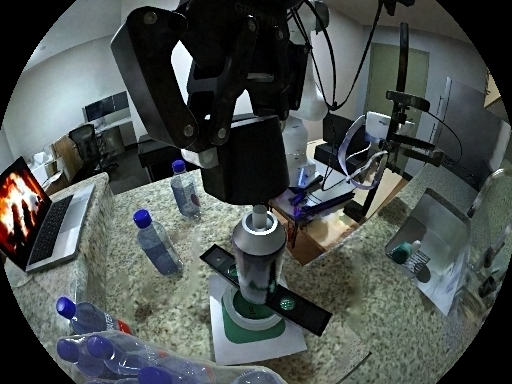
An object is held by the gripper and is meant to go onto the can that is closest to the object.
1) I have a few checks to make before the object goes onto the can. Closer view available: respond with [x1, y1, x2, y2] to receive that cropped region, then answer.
[200, 120, 310, 230]
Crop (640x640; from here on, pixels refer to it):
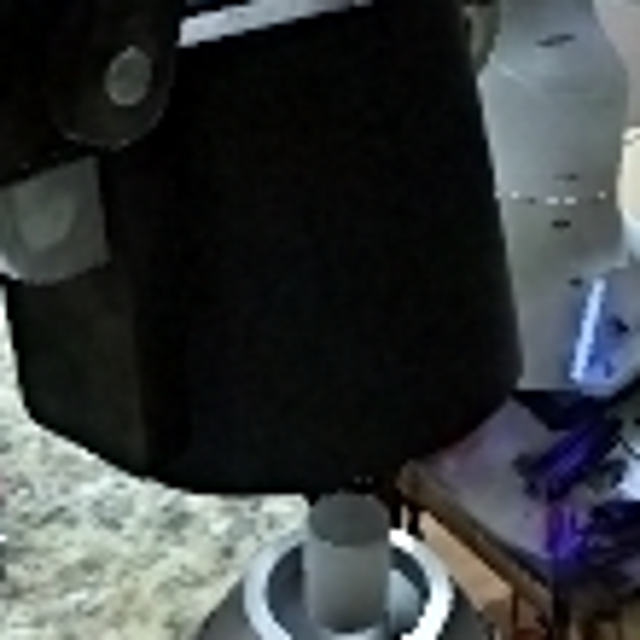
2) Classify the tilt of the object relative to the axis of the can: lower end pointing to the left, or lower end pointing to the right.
Right
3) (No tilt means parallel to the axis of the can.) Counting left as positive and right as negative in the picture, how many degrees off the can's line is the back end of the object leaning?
12°
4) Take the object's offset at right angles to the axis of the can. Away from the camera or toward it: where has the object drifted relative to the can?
Away from it
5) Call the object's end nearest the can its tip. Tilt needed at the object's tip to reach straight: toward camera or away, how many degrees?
Away, 10°
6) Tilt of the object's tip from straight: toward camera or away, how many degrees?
Toward, 10°
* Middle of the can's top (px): (348, 517)
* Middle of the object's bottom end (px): (321, 389)
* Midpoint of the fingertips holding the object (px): (269, 352)
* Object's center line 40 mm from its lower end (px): (247, 79)
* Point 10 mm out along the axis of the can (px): (349, 460)
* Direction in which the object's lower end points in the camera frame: [0.21, 0.88, 0.43]
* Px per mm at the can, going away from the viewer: 4.9
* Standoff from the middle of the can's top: 19.1 mm
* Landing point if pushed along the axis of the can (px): (322, 503)
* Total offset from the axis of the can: 4.5 mm
